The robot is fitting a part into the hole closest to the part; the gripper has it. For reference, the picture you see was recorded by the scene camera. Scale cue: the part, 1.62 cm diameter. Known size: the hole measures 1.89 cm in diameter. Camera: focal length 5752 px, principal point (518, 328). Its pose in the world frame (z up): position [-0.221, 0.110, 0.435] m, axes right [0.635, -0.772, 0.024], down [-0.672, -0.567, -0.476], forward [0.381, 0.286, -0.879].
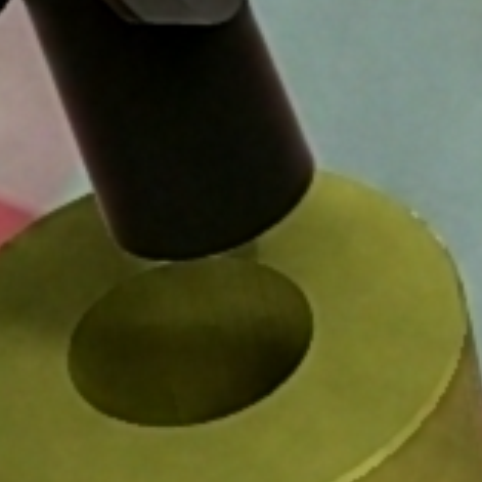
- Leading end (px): (212, 198)
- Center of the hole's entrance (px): (190, 340)
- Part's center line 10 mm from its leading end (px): (170, 89)
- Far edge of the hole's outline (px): (171, 262)
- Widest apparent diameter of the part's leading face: 219 px
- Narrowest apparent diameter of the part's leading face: 112 px
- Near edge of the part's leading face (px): (225, 254)
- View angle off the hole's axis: 49 degrees
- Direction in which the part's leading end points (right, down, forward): [0.29, 0.79, 0.55]
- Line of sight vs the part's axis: 59 degrees
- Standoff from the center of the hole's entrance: 13 mm
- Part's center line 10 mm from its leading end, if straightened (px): (187, 95)
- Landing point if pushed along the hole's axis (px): (243, 324)

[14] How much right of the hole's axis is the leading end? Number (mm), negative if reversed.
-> 4

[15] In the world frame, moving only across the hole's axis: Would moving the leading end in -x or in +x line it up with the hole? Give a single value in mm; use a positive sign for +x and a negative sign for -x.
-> -4

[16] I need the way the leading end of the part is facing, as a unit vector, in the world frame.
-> [-0.14, -0.51, -0.85]

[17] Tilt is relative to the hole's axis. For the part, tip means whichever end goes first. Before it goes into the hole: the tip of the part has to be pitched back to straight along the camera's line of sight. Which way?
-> Away from the lens

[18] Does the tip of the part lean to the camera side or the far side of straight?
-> It leans to the camera side, by 8°.

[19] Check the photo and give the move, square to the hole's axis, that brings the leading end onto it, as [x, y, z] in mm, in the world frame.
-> [-3.5, 2.3, -0.3]
